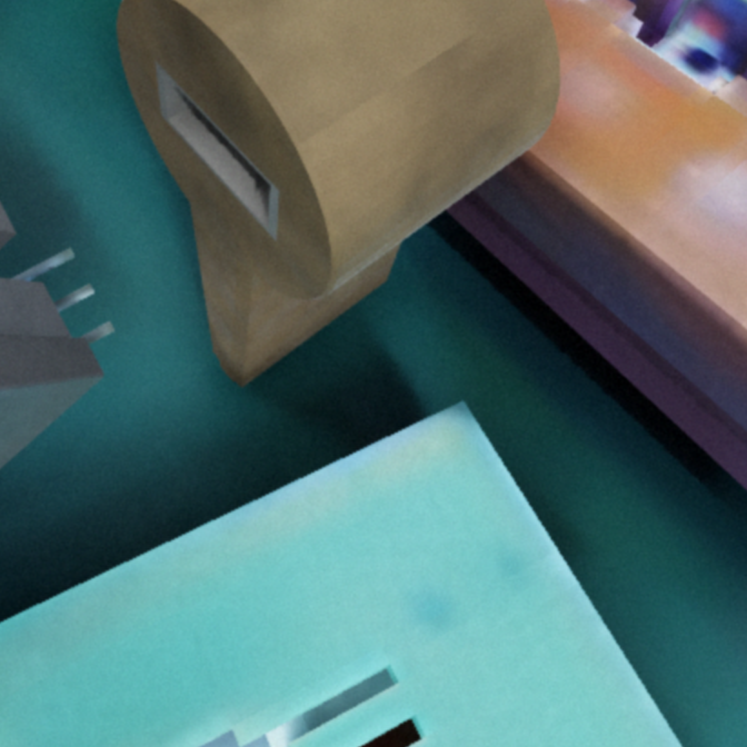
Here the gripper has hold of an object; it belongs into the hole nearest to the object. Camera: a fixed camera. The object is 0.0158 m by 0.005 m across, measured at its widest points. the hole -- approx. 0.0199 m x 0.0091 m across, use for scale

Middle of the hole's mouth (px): [215, 150]
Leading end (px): [92, 288]
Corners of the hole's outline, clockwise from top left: [162, 71], [270, 185], [268, 229], [167, 119]
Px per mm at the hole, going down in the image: 8.7
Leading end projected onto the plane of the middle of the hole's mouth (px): [215, 208]

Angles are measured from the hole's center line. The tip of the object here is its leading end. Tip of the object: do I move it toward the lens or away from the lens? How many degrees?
Away from the lens, 6.7°

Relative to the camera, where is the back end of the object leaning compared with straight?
Away from the camera

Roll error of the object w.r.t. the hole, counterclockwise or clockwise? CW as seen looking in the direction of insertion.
Clockwise

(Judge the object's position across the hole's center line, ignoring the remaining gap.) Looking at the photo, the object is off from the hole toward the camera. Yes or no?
No
